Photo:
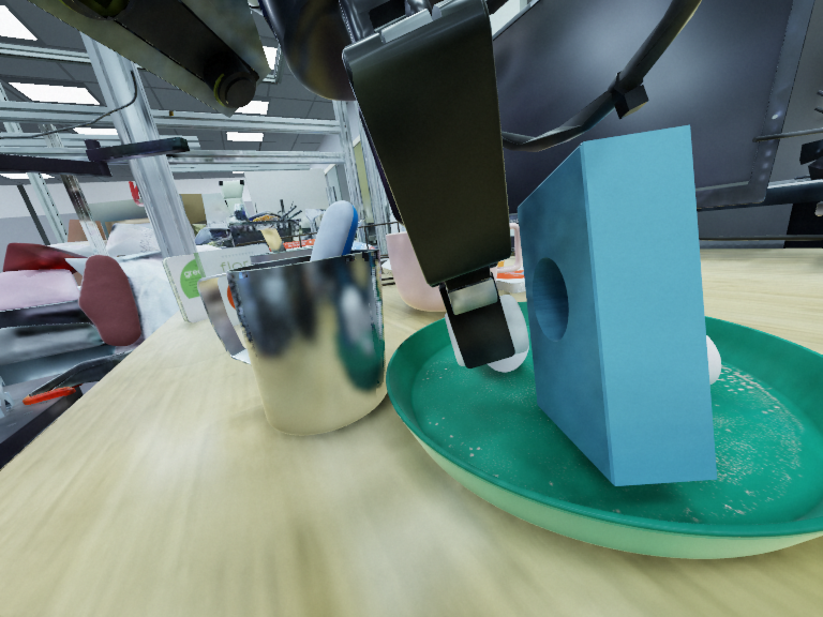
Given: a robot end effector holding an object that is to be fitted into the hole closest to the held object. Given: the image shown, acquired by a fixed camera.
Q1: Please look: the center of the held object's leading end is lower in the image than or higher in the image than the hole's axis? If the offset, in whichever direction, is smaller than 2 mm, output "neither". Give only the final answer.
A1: lower
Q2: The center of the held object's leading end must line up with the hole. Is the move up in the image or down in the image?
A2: up
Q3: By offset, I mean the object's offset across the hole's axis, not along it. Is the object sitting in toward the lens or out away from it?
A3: out
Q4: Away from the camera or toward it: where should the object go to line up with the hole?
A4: Toward it
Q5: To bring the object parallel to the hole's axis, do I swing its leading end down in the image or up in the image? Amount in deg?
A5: down, 8.9°
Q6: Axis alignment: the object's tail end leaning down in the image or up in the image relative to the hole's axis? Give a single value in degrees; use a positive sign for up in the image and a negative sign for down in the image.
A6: -8.9
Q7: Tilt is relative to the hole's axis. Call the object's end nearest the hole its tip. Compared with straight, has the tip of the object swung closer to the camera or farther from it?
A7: closer
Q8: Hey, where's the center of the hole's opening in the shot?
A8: (548, 299)
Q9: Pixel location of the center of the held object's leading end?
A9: (518, 321)
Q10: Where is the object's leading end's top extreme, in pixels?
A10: (510, 293)
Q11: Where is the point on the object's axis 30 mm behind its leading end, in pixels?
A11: (456, 338)
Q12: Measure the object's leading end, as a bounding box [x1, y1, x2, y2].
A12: [508, 293, 530, 350]
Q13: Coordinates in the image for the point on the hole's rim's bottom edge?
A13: (554, 341)
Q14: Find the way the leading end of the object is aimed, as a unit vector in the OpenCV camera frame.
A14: [0.96, -0.27, -0.12]
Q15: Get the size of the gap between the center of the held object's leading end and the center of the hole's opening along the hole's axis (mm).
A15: 4.3 mm
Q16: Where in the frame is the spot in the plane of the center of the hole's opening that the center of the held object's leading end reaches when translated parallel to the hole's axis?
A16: (528, 320)
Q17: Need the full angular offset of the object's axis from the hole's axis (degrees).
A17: 9.4°
